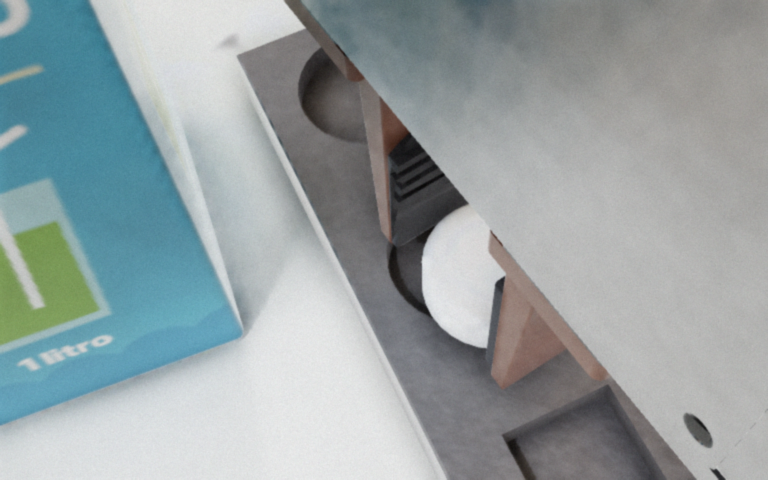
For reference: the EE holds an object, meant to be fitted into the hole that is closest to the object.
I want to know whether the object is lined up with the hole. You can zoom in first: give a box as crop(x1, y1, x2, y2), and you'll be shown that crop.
crop(330, 80, 680, 430)
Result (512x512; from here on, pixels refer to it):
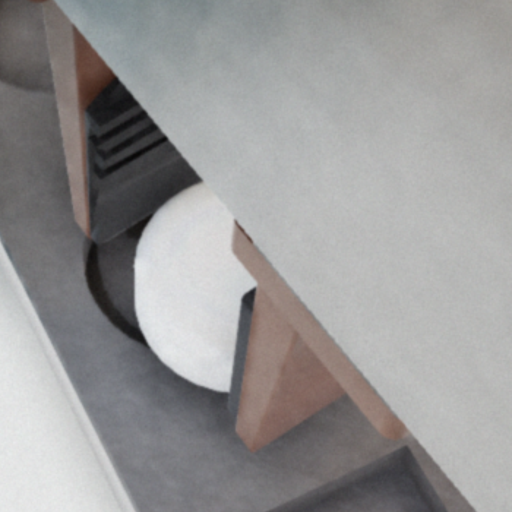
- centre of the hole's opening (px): (197, 252)
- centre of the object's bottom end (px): (238, 299)
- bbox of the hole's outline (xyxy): [82, 155, 312, 357]
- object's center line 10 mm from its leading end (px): (241, 269)
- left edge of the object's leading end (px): (134, 293)
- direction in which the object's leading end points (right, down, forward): [0.06, 0.48, 0.88]
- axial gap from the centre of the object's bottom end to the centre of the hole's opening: 5 mm
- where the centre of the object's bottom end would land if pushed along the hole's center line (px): (237, 313)
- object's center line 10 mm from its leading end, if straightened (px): (240, 269)
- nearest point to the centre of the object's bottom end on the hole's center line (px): (197, 237)
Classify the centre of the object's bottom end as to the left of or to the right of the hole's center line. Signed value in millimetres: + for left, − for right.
-7
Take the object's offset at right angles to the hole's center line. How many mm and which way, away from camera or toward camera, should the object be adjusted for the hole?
11 mm away from the camera.
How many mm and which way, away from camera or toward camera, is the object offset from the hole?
11 mm toward the camera.
